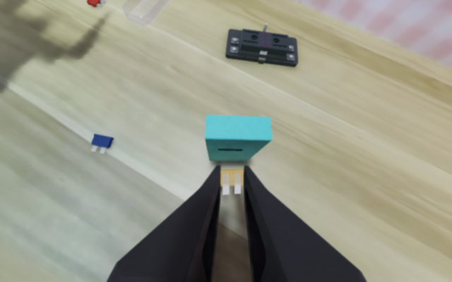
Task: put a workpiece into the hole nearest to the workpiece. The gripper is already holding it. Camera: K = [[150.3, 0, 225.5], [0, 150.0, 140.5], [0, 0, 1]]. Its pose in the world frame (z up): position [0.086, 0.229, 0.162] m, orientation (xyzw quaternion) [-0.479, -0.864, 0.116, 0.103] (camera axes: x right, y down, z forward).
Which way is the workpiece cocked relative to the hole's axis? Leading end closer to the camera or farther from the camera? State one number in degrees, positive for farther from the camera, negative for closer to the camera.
-17
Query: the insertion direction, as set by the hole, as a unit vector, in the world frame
[-0.85, -0.52, 0.00]
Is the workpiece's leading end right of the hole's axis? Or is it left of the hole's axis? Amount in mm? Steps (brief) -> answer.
Leading end at (231, 169), hole at (230, 149)
Gap along the axis ≈ 15.3 mm
Pushed straight in, it lands at (231, 149)
Its miss has a component of 1.2 px right
Scale that way ≈ 1.3 px/mm
Offset = 1.2 / 1.3 = 0.9 mm
So: 0.9 mm right
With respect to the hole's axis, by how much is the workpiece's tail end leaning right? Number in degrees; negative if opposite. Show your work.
Leading end at (231, 169)
10 mm back along its center line: (231, 183)
If it were straight, that would be at (232, 183)
The difference has a component of 0.2 px left
At about 1.37 px/mm, that's 0.2 / 1.37 = 0.1 mm
Its tail end leans asin(0.1 / 10) = 1° that way, so its leading end points right
So: -1
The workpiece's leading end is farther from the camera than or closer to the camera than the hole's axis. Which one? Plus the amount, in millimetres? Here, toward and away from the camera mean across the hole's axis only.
Hard to tell from this view: probably between 4.0 mm closer and 9.0 mm farther. I'd look again from closer, or from another side.
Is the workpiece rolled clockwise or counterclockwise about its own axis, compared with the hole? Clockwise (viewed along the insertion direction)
clockwise
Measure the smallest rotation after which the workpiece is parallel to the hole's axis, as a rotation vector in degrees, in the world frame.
[9, -15, -1]
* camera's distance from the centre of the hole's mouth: 11.6 cm
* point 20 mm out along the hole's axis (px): (230, 176)
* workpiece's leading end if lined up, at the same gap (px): (230, 169)
